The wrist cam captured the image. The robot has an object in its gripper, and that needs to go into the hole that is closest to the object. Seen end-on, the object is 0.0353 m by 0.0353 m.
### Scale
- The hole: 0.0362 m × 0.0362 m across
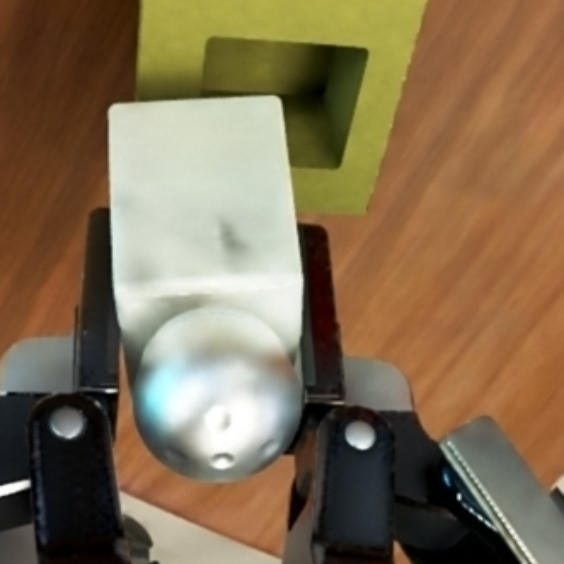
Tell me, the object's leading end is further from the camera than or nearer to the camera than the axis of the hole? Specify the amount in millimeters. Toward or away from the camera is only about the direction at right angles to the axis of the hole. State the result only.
further, 2 mm
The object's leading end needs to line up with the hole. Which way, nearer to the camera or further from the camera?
nearer
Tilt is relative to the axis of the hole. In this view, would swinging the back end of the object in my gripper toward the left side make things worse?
No
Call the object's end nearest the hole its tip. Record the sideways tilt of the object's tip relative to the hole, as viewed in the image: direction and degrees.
Left, 2°
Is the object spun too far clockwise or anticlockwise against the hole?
anticlockwise
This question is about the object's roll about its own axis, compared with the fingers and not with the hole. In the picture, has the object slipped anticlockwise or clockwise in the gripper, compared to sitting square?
anticlockwise
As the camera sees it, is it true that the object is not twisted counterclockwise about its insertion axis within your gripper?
No
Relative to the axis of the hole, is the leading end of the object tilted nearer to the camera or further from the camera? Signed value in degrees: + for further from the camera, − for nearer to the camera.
11
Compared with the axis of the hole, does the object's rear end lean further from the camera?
no
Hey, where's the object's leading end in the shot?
(198, 171)
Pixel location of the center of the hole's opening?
(277, 107)
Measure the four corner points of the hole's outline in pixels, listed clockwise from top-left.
(206, 35), (370, 48), (339, 170), (192, 162)
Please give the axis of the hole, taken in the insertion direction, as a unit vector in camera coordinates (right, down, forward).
[-0.09, -0.67, 0.73]
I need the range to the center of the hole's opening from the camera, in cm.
19.3 cm
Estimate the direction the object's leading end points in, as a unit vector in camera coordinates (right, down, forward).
[-0.12, -0.52, 0.85]
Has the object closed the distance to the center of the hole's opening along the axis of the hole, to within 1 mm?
no
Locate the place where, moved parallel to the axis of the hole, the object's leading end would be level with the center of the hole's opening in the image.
(197, 119)
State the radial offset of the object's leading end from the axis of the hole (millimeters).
19 mm
